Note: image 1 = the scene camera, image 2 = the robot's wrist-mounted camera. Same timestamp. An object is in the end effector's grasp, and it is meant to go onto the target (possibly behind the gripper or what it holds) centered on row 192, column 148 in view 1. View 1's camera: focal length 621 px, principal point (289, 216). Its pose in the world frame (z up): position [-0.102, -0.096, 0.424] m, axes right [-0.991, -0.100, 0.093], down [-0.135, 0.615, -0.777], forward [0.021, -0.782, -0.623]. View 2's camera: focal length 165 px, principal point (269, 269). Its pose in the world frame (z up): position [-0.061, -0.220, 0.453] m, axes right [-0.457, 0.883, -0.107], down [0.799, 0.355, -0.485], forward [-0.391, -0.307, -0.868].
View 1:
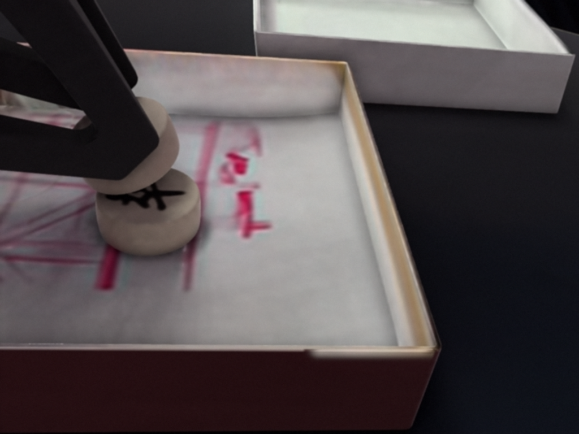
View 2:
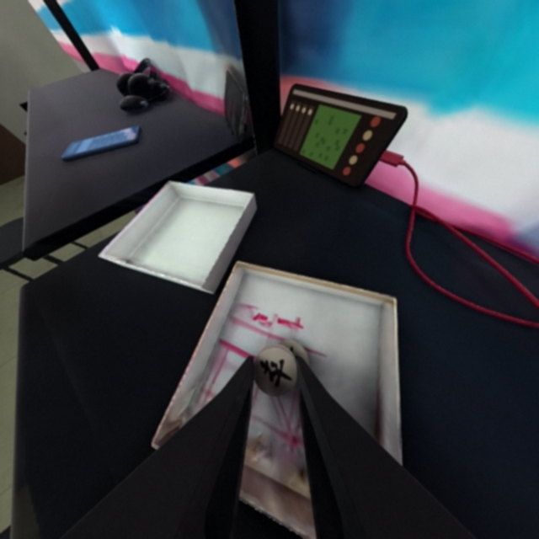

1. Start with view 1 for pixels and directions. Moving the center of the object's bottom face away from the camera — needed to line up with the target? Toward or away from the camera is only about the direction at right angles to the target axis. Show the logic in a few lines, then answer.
Leading end at (131, 159), target at (148, 192)
Gap along the axis ≈ 4.9 mm
Pushed straight on, it lands at (133, 174)
Its miss has a component of 18.8 px away from the camera
Scale that way ≈ 2.24 px/mm
Offset = 18.8 / 2.24 = 8.4 mm
Answer: no
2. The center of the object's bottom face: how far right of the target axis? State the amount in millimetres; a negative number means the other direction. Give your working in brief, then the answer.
Leading end at (131, 159), target at (148, 192)
Gap along the axis ≈ 4.9 mm
Pushed straight on, it lands at (133, 174)
Its miss has a component of 13.8 px left
Scale that way ≈ 3.93 px/mm
Offset = 13.8 / 3.93 = 3.5 mm
Answer: -3.5
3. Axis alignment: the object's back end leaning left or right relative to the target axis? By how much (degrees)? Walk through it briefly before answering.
Leading end at (131, 159)
10 mm back along its center line: (117, 130)
If it were straight, that would be at (129, 125)
The difference has a component of 12.5 px left
At about 4.13 px/mm, that's 12.5 / 4.13 = 3.0 mm
Its back end leans asin(3.0 / 10) = 17° that way, so its leading end points right
Answer: 17 deg left
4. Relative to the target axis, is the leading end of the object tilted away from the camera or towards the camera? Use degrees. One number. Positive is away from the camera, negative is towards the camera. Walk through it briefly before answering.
Leading end at (131, 159)
10 mm back along its center line: (117, 130)
If it were straight, that would be at (129, 125)
The difference has a component of 2.2 px towards the camera
At about 2.08 px/mm, that's 2.2 / 2.08 = 1.1 mm
Its back end leans asin(1.1 / 10) = 6° that way, so its leading end points away from the camera
Answer: +6
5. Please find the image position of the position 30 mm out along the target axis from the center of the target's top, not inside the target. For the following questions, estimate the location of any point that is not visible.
(141, 86)
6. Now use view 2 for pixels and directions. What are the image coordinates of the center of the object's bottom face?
(275, 365)
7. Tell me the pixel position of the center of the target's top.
(289, 361)
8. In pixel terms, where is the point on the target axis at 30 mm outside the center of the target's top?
(288, 360)
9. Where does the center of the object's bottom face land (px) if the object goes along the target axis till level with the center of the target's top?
(276, 364)
